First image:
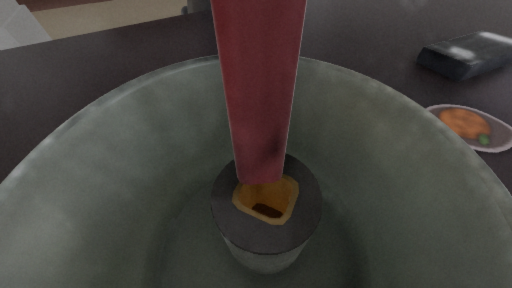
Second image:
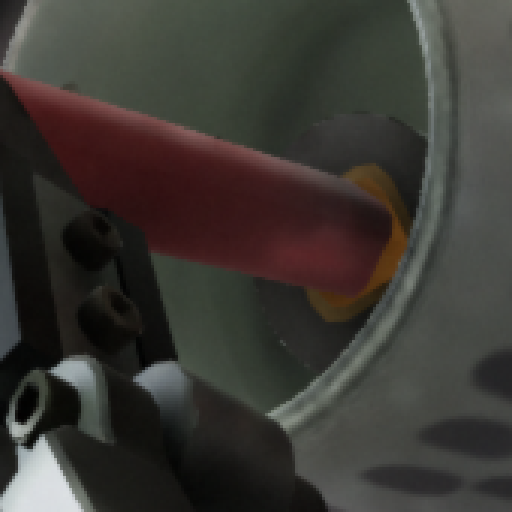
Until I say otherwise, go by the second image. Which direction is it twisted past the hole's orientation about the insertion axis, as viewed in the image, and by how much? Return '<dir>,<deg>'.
counterclockwise,31
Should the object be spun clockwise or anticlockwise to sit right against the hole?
clockwise
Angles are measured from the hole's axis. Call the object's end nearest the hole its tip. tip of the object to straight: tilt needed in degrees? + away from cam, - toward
-3°
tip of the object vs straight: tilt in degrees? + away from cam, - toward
+3°
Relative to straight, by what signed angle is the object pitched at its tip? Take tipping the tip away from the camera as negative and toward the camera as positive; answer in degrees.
-3°
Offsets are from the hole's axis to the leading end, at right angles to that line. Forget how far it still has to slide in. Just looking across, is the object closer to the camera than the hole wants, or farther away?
closer
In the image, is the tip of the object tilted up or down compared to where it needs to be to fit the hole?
up
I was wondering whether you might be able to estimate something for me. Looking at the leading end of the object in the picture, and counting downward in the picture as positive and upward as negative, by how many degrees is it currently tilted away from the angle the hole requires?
-2°
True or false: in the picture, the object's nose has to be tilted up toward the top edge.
False
